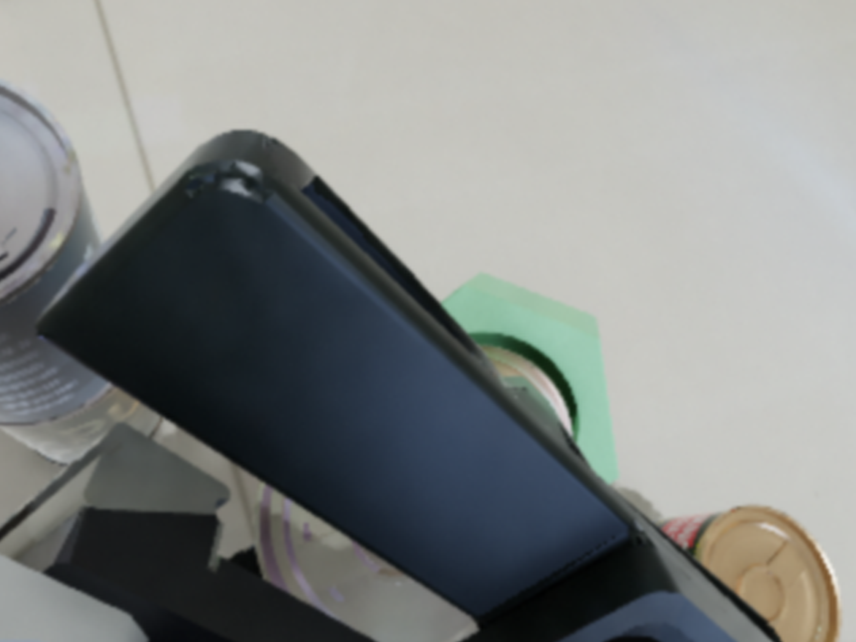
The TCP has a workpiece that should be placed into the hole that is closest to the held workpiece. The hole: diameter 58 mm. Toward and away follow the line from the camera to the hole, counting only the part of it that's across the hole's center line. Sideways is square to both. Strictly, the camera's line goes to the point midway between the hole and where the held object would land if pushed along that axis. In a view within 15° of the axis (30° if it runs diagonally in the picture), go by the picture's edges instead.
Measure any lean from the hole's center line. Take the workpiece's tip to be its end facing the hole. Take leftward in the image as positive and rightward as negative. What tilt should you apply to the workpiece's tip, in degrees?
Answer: 6.8°
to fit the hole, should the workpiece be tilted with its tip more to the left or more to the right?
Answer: left
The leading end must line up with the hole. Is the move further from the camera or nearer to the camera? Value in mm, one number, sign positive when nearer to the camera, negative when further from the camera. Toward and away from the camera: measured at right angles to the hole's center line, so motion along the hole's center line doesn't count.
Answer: -1
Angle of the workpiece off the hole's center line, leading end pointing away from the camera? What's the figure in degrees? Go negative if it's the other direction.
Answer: 1.8
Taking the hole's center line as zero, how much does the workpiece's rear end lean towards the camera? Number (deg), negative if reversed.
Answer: 1.8
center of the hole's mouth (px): (486, 420)
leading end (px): (482, 433)
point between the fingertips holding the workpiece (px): (419, 437)
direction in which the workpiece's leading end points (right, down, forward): [0.31, -0.08, 0.95]
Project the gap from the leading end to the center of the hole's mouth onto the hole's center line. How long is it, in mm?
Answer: Can't tell exactly from this far: about 4 to 26 mm. A closer look would help.
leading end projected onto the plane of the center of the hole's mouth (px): (487, 419)
